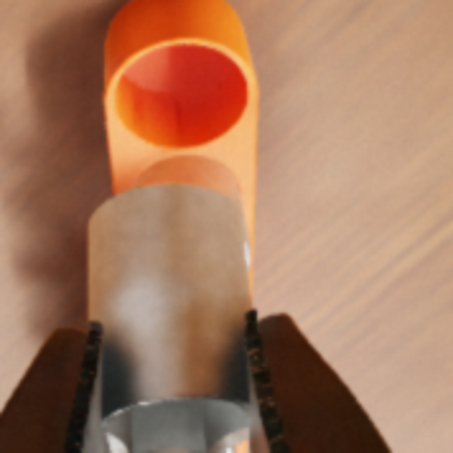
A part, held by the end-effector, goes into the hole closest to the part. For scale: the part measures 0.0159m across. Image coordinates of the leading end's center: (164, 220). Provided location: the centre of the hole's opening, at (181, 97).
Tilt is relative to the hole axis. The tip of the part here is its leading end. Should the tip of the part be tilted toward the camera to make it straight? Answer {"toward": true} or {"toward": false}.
{"toward": false}
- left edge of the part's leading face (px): (88, 227)
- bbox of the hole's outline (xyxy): [115, 45, 246, 147]
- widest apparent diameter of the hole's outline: 132 px
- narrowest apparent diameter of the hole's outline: 102 px
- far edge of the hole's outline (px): (185, 147)
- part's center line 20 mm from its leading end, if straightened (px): (178, 396)
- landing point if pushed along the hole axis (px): (155, 98)
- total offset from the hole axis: 3 mm
